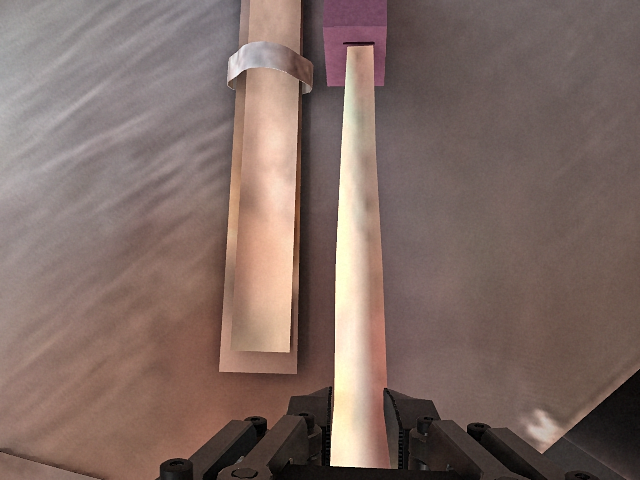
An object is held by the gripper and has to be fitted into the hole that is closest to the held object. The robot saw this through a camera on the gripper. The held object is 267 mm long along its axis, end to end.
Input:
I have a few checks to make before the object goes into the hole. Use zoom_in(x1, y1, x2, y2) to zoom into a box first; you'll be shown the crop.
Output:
zoom_in(310, 20, 420, 130)
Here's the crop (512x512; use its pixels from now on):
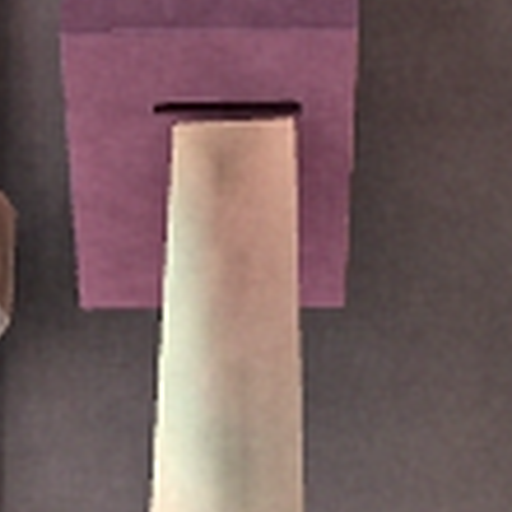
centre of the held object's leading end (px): (234, 121)
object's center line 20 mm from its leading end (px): (233, 291)
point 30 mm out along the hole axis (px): (224, 348)
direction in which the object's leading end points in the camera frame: [0.03, -0.93, 0.35]
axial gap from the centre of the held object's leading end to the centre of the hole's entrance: 0.05 cm
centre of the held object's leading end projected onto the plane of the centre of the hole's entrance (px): (234, 118)
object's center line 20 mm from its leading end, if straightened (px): (232, 279)
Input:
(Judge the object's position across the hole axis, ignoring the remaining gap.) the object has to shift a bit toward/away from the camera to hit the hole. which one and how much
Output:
toward, 1.5 mm
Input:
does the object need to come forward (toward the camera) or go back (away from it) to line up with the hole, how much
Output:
forward, 1.5 mm
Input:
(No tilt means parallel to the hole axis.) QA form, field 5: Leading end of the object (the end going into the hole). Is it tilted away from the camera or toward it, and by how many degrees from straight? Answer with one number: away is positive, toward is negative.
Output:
-5°
